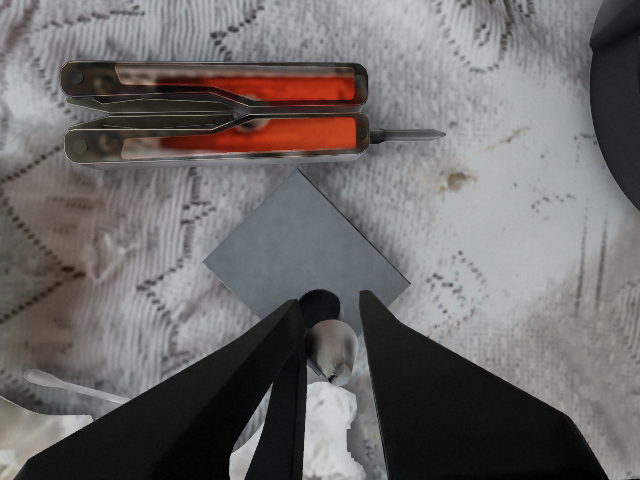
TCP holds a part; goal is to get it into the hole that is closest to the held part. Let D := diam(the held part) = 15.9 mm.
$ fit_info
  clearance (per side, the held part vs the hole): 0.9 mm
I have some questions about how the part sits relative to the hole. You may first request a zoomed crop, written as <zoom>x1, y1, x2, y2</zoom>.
<zoom>260, 240, 400, 380</zoom>
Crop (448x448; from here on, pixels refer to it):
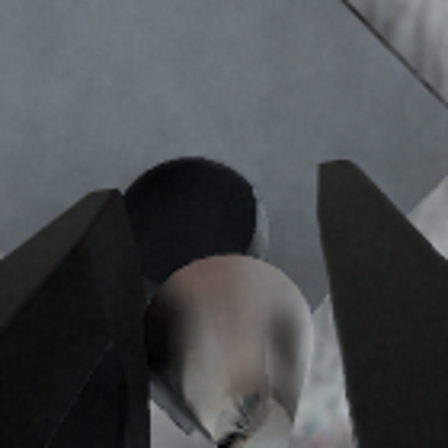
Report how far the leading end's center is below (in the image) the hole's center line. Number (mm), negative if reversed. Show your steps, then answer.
Leading end at (226, 337), hole at (190, 235)
Gap along the axis ≈ 27.9 mm
Pushed straight in, it lands at (204, 263)
Its miss has a component of 27.7 px down in the image
Scale that way ≈ 8.81 px/mm
Offset = 27.7 / 8.81 = 3.1 mm
=> +3.1
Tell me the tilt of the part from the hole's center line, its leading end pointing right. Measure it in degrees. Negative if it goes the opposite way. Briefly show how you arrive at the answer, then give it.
Leading end at (226, 337)
10 mm back along its center line: (241, 385)
If it were straight, that would be at (237, 373)
The difference has a component of 4.3 px right
At about 11.89 px/mm, that's 4.3 / 11.89 = 0.4 mm
Its back end leans asin(0.4 / 10) = 2° that way, so its leading end points left
=> -2
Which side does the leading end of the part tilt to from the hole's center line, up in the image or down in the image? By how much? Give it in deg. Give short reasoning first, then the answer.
Leading end at (226, 337)
10 mm back along its center line: (241, 385)
If it were straight, that would be at (237, 373)
The difference has a component of 12.8 px down in the image
At about 11.78 px/mm, that's 12.8 / 11.78 = 1.1 mm
Its back end leans asin(1.1 / 10) = 6° that way, so its leading end points up in the image
=> 6 deg up
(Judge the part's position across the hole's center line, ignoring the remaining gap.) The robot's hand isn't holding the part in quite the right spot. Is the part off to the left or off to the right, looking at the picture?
It's off to the right.
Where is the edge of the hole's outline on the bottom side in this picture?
(190, 314)
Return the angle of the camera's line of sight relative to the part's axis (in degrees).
24
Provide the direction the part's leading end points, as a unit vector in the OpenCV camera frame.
[-0.10, -0.15, 0.98]
